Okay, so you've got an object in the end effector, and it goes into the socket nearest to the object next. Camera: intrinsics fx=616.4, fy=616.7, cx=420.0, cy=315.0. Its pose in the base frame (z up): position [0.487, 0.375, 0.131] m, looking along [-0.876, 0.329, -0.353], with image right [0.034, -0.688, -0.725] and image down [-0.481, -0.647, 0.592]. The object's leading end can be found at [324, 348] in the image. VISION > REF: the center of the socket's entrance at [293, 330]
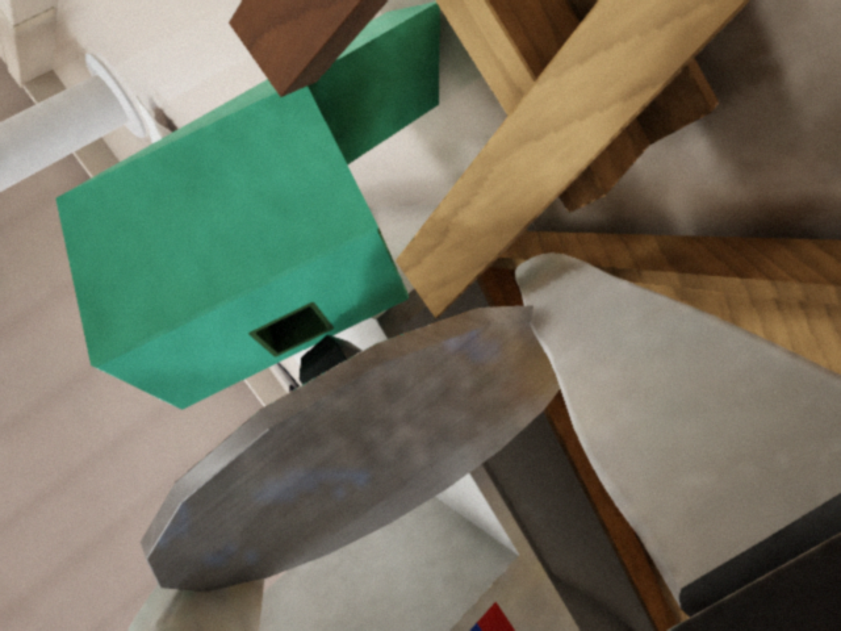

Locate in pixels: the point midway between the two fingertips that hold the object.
[386, 414]

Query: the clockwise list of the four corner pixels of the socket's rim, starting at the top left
[254, 332], [310, 305], [328, 328], [278, 353]

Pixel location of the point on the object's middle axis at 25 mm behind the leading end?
[386, 463]

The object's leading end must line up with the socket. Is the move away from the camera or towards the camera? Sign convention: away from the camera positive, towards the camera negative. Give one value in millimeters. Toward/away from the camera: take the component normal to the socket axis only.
-5.0

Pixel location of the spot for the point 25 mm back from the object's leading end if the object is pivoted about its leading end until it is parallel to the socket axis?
[374, 471]

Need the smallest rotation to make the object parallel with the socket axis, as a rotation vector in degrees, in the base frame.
[-5, -1, -2]

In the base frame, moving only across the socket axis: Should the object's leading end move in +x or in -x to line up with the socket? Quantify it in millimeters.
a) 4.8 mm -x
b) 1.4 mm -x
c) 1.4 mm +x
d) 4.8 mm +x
d

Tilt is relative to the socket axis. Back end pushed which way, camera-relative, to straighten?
Away from the camera.

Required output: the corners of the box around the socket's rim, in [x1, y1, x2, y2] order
[254, 305, 328, 353]

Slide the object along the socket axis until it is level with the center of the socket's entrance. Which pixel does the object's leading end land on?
[318, 334]

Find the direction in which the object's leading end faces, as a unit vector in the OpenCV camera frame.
[-0.49, -0.75, 0.44]

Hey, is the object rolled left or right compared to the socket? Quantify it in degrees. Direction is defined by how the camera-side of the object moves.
left, 19 degrees

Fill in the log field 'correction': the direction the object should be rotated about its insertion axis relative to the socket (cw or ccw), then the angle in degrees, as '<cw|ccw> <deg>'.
cw 19

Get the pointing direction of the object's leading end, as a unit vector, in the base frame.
[-0.04, 0.97, -0.25]
